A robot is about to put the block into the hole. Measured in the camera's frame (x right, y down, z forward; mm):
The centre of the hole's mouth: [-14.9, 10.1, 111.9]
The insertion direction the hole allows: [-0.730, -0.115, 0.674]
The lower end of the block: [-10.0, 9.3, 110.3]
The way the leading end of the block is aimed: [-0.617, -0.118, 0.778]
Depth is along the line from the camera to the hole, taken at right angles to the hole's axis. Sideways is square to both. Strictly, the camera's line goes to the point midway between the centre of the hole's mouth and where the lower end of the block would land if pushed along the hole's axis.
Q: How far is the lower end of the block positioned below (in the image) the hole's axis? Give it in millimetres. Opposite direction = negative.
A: -1.9
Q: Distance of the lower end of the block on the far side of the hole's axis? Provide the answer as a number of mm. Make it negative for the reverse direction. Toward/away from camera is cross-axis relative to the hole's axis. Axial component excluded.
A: 1.7
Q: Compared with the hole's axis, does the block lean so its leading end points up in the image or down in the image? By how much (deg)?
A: up, 2.5 degrees
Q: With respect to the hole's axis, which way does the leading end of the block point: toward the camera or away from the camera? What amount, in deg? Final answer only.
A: away, 8.5 degrees
